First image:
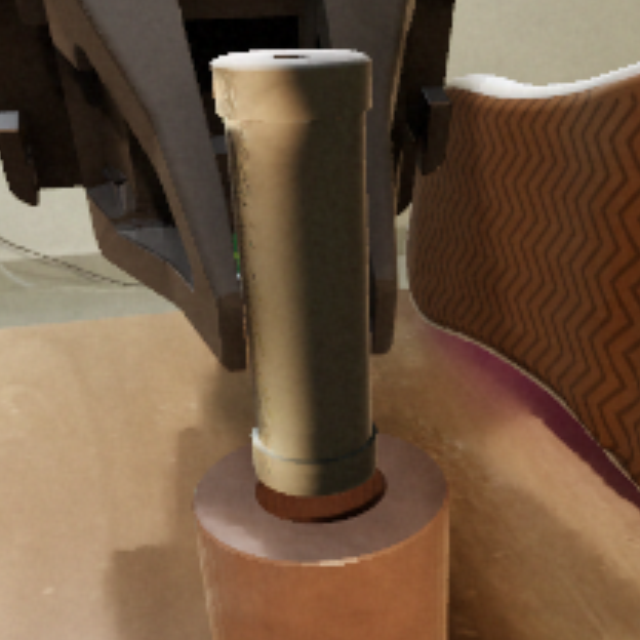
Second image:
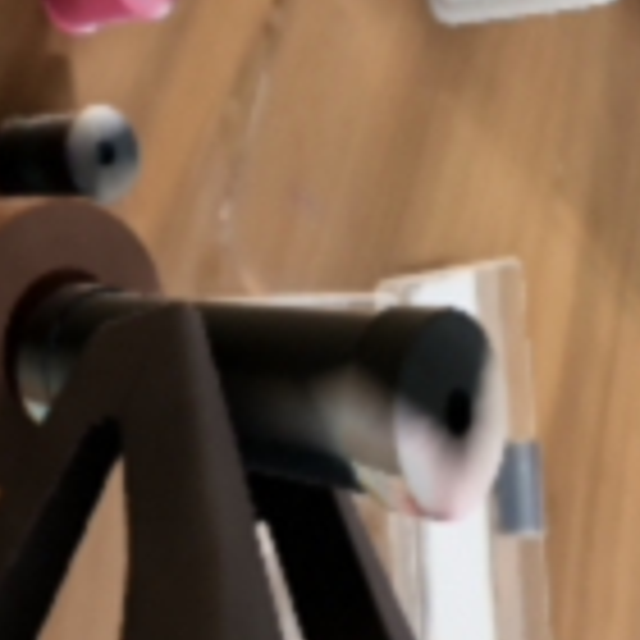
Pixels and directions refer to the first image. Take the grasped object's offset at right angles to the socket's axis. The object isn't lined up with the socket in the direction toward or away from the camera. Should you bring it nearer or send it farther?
Nearer
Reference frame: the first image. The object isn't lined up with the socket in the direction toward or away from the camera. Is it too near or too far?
Too far
